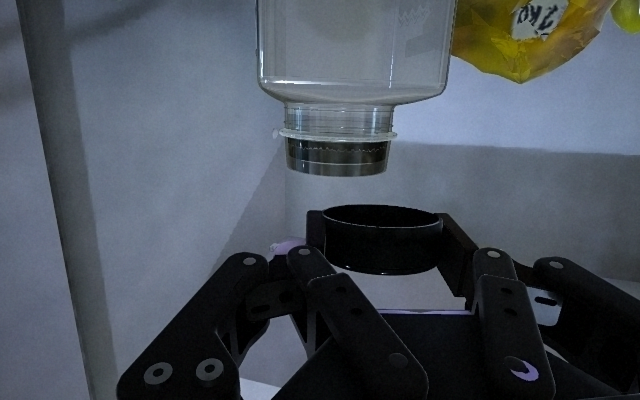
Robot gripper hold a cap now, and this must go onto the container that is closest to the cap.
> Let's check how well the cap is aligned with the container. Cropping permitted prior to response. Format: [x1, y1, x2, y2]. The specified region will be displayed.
[200, 30, 550, 380]
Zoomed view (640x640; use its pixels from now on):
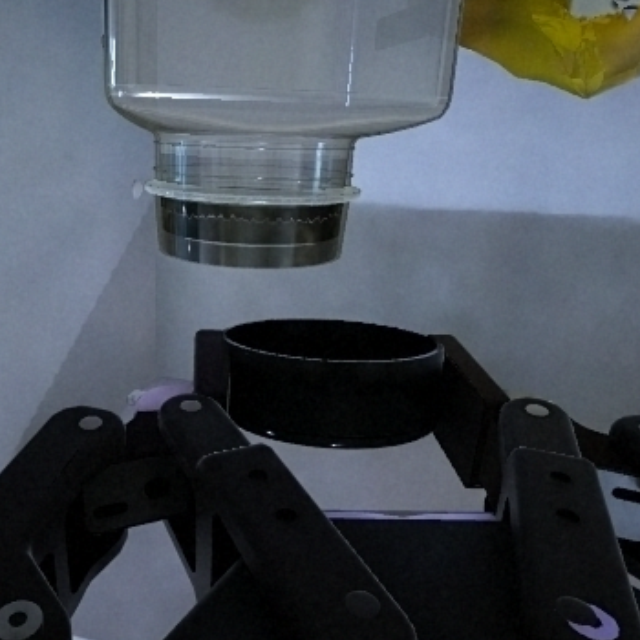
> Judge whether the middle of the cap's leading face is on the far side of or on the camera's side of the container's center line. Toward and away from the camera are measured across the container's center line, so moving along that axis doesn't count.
camera's side
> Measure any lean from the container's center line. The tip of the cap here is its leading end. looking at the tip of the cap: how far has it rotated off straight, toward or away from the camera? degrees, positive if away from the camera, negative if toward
+7°
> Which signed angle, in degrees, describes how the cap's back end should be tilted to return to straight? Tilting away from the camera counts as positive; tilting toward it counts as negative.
+7°
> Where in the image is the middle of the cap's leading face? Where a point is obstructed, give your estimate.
(328, 336)
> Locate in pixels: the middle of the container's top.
(249, 249)
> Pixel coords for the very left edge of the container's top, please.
(159, 245)
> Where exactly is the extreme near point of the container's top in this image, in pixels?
(241, 269)
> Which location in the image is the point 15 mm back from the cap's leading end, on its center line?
(325, 394)
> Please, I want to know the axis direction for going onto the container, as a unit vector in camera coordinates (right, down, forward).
[0.03, -0.96, -0.28]
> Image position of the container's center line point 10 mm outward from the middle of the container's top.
(247, 286)
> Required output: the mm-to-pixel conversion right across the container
3.7
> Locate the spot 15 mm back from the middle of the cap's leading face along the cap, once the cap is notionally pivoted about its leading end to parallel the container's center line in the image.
(324, 392)
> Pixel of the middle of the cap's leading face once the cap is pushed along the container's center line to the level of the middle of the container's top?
(334, 266)
